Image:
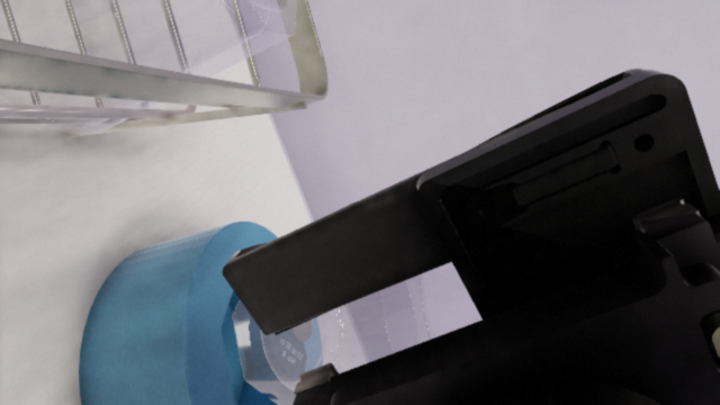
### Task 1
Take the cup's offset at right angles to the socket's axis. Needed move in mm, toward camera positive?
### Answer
-15.2 mm
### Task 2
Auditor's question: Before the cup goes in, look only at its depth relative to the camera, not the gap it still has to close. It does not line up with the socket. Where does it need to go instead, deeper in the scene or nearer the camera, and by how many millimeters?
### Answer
Deeper in the scene, 15.2 mm
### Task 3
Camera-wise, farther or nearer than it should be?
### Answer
Nearer
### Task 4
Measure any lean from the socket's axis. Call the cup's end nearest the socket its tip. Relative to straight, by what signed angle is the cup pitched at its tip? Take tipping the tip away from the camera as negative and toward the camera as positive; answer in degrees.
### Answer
-15°
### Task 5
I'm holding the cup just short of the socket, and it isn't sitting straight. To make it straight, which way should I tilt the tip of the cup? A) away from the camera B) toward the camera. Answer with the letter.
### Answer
B
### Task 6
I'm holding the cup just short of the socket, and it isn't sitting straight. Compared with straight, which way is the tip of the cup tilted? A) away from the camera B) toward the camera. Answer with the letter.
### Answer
A
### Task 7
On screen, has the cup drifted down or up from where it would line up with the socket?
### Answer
Up
